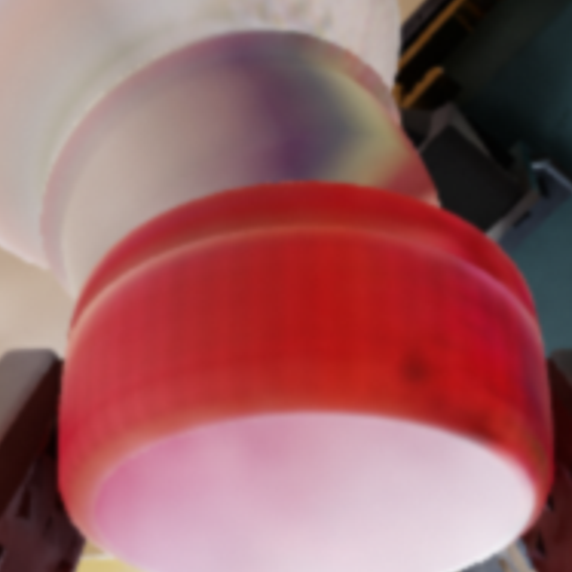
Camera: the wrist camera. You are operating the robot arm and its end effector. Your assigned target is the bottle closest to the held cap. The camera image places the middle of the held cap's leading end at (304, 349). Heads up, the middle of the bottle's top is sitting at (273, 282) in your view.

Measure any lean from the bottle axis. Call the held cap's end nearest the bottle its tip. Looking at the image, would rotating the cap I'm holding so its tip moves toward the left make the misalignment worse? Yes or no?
No

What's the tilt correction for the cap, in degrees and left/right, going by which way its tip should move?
21.3° left

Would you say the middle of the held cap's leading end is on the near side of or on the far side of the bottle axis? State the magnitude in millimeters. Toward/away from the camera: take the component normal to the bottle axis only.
0.2 mm to the near side

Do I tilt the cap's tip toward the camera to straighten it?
Yes.

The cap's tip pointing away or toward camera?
away
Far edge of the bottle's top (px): (318, 368)
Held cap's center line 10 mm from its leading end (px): (305, 447)
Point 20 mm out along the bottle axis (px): (363, 453)
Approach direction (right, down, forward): [-0.42, -0.80, 0.42]
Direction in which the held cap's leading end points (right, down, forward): [-0.05, -0.87, 0.50]
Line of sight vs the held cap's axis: 53.9°
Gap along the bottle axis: 8.4 mm
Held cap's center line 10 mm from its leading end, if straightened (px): (350, 439)
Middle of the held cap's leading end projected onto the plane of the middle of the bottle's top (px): (269, 283)
